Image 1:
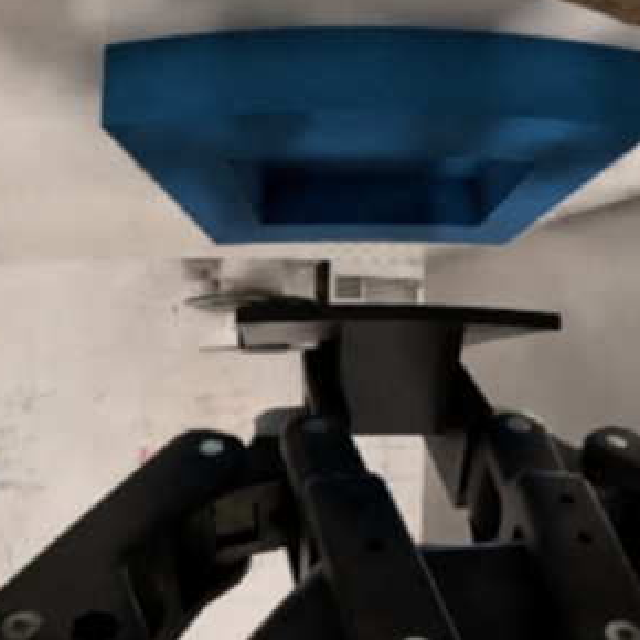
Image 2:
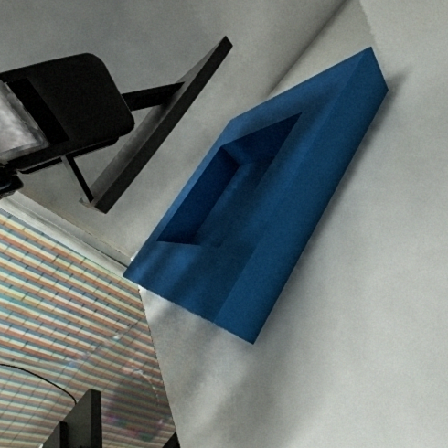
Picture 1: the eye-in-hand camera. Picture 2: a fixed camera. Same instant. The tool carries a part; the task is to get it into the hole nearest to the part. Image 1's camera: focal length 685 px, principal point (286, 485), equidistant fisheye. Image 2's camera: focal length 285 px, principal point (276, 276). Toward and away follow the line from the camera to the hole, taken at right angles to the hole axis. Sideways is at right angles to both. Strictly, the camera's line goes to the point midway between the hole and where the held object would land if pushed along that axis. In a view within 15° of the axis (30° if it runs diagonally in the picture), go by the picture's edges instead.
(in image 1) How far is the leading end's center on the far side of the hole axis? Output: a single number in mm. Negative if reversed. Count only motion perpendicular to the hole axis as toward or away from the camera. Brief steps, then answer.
Image 1: leading end at (377, 318), hole at (376, 196)
Image 2: leading end at (149, 142), hole at (220, 183)
Let g be the gap along the axis, d the offset away from image 1's camera, and s the offset to the right in image 1
s ≈ -0.5 mm
In image 1 it looks 29.7 mm out along the axis: 0.97 g + 0.26 d = 29.7
In image 2 it looks 7.9 mm across the axis (down is positive): -0.87 d + 0.49 s = 7.9
Solving: g = 33.1 mm, d = -9.4 mm
Answer: -9.4
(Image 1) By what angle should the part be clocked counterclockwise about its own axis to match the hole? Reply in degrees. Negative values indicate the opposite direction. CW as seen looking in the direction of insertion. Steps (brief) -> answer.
Across its leading end, its midline runs from (240, 318) to (505, 322)
Matched to the hole, that would run from (242, 319) to (509, 321)
So it's rolled about 6° clockwise
Answer: 6
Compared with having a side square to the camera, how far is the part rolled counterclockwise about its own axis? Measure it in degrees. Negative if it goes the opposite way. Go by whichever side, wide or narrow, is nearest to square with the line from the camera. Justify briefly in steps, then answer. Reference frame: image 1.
Across its leading end, its midline runs from (240, 318) to (505, 322)
Square to the camera, that would run from (243, 320) to (511, 320)
So it's rolled about 10° clockwise
Answer: -10
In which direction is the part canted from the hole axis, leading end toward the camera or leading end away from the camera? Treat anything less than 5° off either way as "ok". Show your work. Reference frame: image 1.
If it were straight, the part would be seen about 85° from end-on
It's seen about 84° from end-on
Its tail end leans 85 - 84 = 1° toward the camera, so its leading end points away from the camera
Answer: ok
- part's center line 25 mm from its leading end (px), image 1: (378, 420)
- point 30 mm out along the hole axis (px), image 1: (379, 308)
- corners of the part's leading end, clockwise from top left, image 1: (235, 300), (561, 308), (466, 332), (244, 330)
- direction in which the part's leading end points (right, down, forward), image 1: [-0.01, -0.99, -0.14]
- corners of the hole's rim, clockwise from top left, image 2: (221, 145), (302, 111), (219, 247), (155, 240)
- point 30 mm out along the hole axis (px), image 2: (168, 132)
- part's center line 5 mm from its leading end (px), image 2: (137, 132)
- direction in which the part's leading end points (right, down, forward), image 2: [0.61, 0.49, 0.62]
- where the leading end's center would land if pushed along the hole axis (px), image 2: (211, 198)
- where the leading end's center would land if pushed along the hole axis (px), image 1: (374, 186)
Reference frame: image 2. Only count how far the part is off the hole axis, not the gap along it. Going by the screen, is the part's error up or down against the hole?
The error is down on the screen.
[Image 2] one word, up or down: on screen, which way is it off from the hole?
down
